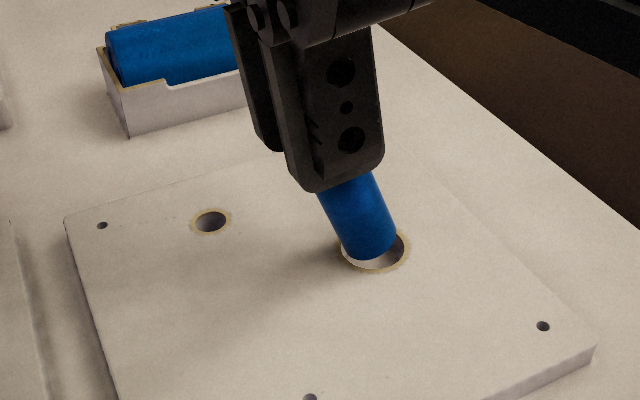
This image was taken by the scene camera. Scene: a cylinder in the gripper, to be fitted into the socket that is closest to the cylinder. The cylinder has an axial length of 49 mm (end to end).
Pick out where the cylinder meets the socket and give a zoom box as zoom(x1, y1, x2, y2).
zoom(290, 140, 480, 330)
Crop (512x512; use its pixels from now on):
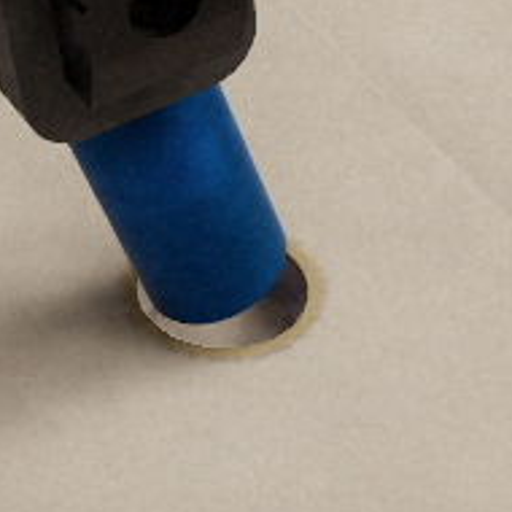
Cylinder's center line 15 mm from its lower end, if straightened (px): [221, 154]
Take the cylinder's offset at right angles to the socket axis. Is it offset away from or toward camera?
Toward
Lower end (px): [217, 267]
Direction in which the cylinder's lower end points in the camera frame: [0.35, 0.67, 0.66]
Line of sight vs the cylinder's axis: 44°
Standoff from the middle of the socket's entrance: 4.9 mm
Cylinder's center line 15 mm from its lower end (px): [171, 170]
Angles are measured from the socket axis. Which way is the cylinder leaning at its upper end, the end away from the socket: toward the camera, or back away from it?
Toward the camera
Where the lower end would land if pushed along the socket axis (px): [216, 301]
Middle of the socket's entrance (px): [222, 286]
